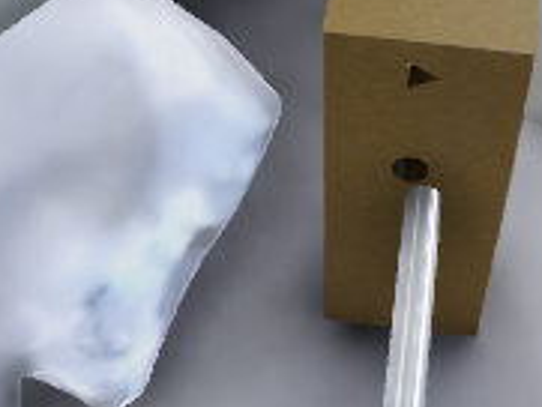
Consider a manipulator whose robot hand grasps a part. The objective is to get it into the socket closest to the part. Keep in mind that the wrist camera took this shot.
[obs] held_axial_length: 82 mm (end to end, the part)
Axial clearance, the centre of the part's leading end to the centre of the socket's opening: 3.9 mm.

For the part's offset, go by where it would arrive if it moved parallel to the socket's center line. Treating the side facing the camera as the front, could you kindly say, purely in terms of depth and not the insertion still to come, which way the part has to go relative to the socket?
Toward the front
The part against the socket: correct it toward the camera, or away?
toward the camera
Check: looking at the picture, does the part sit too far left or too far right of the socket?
Too far right
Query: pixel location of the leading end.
(423, 196)
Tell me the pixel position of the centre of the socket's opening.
(410, 169)
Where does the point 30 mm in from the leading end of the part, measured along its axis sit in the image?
(408, 354)
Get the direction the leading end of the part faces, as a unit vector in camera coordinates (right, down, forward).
[0.11, -0.79, 0.60]
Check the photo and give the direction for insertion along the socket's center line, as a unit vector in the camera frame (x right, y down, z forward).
[0.13, -0.79, 0.60]
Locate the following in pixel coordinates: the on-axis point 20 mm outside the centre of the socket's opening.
(398, 268)
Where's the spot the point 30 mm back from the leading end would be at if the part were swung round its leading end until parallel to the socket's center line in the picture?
(405, 354)
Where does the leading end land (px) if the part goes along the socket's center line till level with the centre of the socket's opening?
(425, 178)
